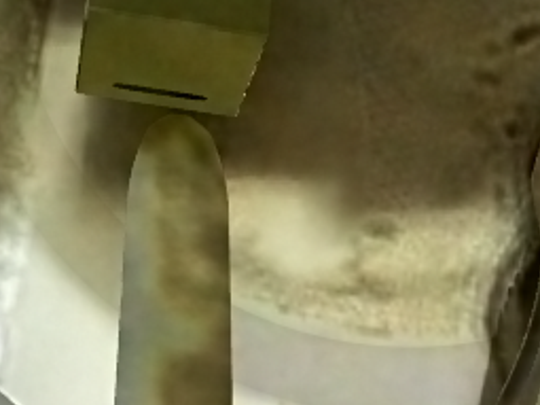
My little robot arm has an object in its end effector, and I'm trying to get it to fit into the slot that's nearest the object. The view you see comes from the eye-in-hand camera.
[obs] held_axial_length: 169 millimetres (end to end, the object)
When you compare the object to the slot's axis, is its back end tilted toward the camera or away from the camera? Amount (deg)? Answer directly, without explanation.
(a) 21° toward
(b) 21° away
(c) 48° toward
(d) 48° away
a
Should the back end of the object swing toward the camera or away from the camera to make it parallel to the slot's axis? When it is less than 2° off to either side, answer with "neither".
away
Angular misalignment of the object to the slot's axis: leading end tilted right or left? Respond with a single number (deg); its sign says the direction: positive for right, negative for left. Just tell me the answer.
-1
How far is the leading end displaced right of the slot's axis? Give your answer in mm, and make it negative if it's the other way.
+4
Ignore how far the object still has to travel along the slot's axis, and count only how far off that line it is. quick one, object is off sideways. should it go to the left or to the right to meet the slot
to the left
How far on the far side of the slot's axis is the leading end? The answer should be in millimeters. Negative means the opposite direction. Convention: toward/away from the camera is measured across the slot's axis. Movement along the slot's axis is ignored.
-10
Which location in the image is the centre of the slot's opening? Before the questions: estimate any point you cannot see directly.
[160, 92]
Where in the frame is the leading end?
[180, 115]
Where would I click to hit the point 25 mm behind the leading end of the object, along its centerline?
[177, 206]
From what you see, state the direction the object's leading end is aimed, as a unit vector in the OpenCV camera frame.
[0.02, -0.74, 0.67]
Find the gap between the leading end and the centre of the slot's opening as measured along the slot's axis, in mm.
11
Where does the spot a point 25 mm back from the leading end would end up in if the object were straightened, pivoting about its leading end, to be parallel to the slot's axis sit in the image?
[170, 236]
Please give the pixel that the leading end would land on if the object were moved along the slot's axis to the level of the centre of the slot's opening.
[184, 66]
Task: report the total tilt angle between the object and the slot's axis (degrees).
21
